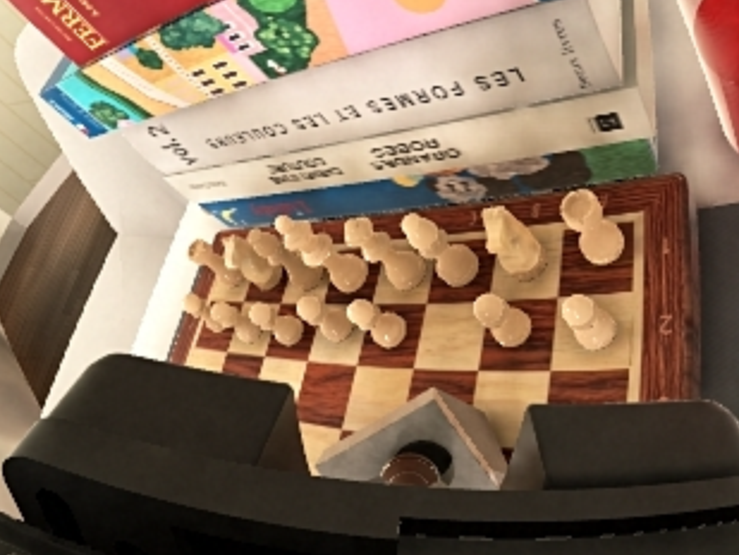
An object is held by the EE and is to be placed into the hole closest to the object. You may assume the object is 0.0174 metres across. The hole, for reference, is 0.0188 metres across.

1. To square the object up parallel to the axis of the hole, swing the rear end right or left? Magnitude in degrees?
Can't tell exactly from this view: somewhere between 12 degrees left and 18 degrees right. A closer look or another angle would help.
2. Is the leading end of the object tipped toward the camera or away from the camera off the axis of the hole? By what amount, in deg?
Unclear from this view: probably between 8 degrees toward and 25 degrees away. I'd look again from closer, or from another side.
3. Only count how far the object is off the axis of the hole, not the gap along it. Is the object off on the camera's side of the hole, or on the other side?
the other side
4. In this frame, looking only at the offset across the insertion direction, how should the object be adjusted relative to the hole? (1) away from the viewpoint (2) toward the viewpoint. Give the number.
2
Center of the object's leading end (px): (410, 479)
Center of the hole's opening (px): (423, 468)
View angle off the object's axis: 19 degrees
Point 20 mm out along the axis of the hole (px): (423, 490)
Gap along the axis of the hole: 2.2 mm
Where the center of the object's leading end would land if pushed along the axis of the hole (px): (410, 476)
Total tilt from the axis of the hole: 1 degree
